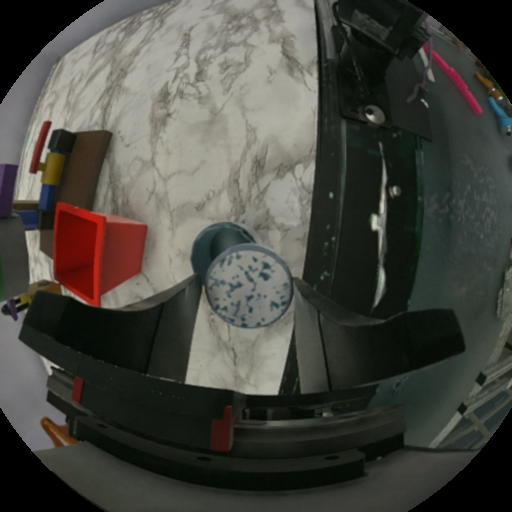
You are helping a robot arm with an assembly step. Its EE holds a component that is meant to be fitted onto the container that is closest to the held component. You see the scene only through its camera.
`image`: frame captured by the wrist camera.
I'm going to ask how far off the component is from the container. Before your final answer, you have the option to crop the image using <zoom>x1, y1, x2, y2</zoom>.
<zoom>140, 140, 370, 370</zoom>
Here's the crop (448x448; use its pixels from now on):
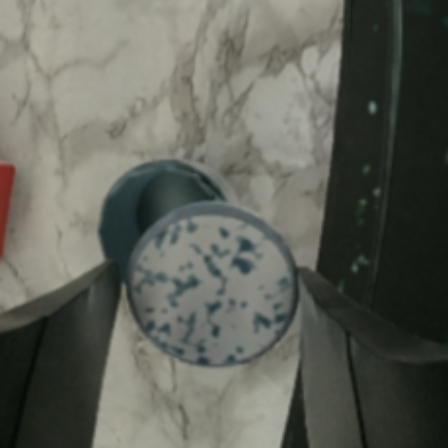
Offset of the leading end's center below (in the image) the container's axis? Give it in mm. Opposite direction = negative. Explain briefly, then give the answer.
Leading end at [213, 284], container at [160, 234]
Gap along the axis ≈ 15.0 mm
Pushed straight on, it lands at [217, 274]
Its miss has a component of 38.7 px down in the image
Scale that way ≈ 2.31 px/mm
Offset = 38.7 / 2.31 = 16.8 mm
Answer: 16.8
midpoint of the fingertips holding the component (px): [211, 259]
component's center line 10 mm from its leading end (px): [211, 293]
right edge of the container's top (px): [228, 235]
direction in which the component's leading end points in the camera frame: [0.03, -0.19, 0.98]
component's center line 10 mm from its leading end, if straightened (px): [210, 292]
